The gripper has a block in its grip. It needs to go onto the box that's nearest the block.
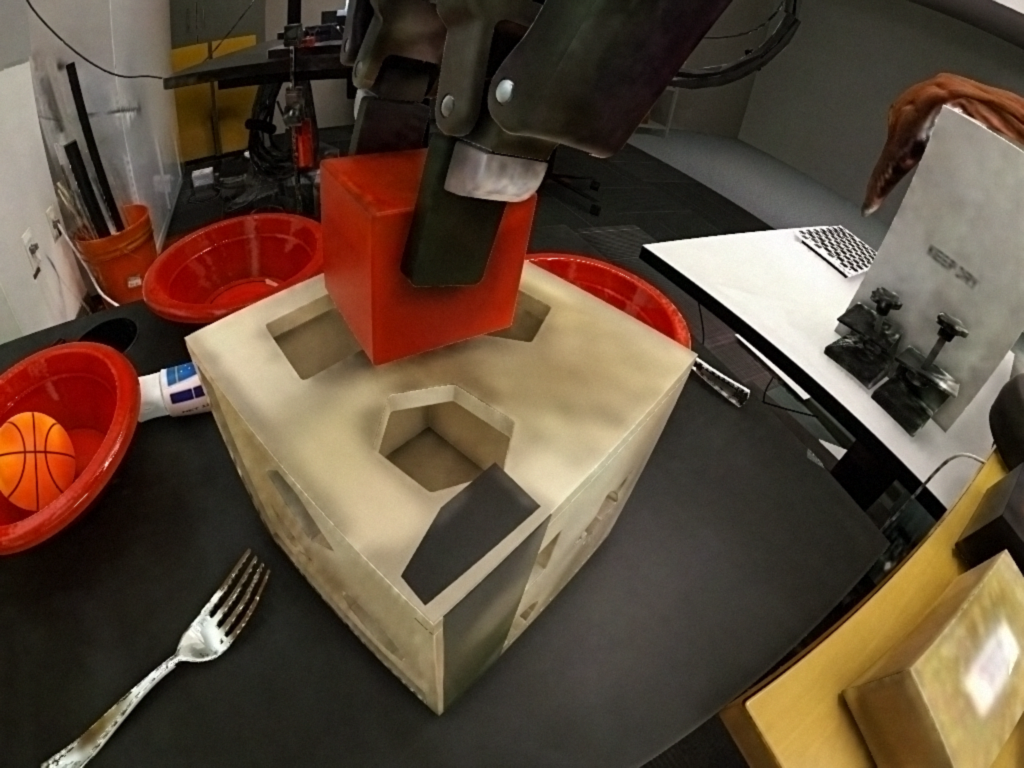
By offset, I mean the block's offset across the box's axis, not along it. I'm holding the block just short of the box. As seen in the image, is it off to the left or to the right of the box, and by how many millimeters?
To the left, 10.1 mm
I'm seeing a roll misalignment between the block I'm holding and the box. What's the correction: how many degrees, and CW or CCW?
14.7° CCW
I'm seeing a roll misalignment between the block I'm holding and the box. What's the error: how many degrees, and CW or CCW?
14.7° CW
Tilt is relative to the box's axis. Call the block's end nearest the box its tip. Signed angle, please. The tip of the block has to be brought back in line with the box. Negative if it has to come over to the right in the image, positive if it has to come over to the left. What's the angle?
-2.0°
